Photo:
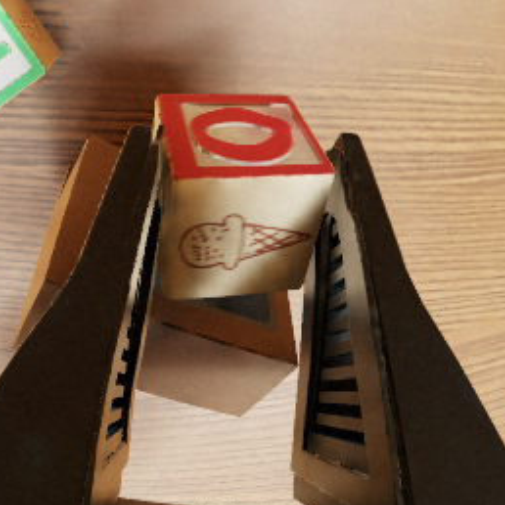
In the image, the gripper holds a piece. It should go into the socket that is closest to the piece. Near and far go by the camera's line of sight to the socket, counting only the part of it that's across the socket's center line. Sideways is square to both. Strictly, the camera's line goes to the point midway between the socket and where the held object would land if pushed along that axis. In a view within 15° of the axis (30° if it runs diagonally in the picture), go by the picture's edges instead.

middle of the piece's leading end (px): (221, 246)
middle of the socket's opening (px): (207, 253)
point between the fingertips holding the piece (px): (246, 141)
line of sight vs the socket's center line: 52.5 degrees
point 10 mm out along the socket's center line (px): (226, 227)
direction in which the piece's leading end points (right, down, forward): [-0.12, 0.86, 0.50]
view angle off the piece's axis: 47.1 degrees
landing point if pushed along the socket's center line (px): (189, 288)
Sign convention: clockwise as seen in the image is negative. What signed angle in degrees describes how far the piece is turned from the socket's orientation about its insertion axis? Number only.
10.3
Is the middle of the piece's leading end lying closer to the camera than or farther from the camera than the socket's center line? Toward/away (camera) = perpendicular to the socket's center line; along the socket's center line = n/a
closer
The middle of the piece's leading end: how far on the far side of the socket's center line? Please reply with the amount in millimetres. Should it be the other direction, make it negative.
-15
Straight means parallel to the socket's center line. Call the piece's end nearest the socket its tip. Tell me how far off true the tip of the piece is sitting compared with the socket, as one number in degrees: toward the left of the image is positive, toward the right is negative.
-20.1°
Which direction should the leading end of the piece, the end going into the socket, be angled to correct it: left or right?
left
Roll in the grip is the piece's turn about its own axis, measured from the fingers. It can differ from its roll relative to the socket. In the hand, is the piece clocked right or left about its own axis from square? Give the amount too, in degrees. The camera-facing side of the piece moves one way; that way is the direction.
right, 11.5 degrees
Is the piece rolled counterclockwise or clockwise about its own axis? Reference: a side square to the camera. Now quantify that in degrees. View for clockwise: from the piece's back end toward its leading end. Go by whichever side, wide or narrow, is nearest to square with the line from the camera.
counterclockwise, 17.7 degrees
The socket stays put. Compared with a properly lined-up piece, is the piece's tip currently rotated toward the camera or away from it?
The tip is rotated 10.1° away from the camera.
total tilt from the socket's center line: 22.4 degrees
